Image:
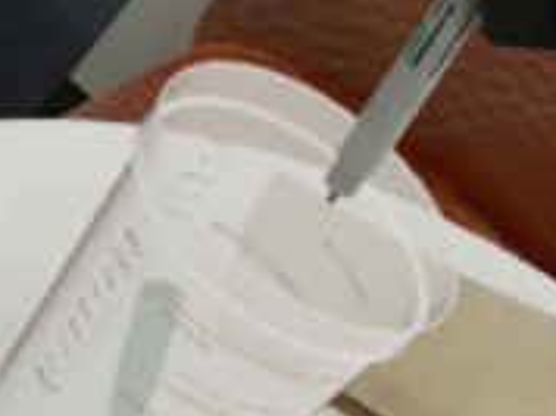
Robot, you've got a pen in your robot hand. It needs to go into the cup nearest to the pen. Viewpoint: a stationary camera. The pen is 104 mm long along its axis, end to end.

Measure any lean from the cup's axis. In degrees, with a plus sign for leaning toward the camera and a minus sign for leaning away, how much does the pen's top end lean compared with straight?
+3°

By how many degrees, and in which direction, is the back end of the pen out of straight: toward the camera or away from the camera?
3°, toward the camera

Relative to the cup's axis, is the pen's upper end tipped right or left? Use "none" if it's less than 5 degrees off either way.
Left

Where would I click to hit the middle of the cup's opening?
(315, 193)

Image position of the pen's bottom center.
(328, 202)

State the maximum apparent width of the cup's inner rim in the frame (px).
352 px

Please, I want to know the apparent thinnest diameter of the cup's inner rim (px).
180 px

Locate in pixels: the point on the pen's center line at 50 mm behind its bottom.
(421, 64)

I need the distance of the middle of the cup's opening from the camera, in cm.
53.4 cm

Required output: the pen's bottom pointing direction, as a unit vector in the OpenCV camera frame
[-0.55, 0.69, 0.46]

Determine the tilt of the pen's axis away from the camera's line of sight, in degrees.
57 degrees

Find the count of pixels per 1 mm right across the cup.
3.8

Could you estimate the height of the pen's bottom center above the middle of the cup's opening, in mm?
0.4 mm

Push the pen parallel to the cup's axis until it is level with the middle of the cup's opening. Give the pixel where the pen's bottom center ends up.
(327, 203)
